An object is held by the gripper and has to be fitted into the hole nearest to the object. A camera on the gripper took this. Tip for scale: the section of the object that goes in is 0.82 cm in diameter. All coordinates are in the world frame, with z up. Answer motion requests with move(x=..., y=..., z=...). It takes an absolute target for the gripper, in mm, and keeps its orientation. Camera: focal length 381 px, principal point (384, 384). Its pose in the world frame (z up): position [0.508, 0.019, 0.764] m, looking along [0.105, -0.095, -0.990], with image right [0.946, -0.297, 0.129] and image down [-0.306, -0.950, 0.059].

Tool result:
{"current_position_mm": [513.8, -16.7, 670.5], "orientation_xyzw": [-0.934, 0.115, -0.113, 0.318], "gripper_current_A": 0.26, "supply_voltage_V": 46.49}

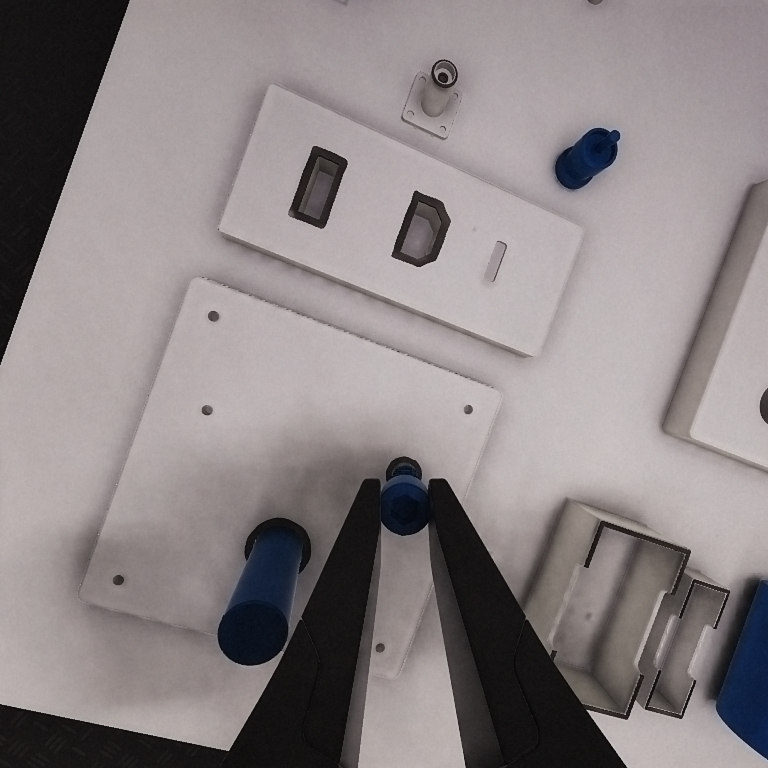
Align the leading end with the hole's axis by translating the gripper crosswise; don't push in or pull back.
move(x=514.8, y=-20.0, z=670.5)
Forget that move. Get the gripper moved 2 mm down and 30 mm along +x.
move(x=543.8, y=-16.7, z=668.5)
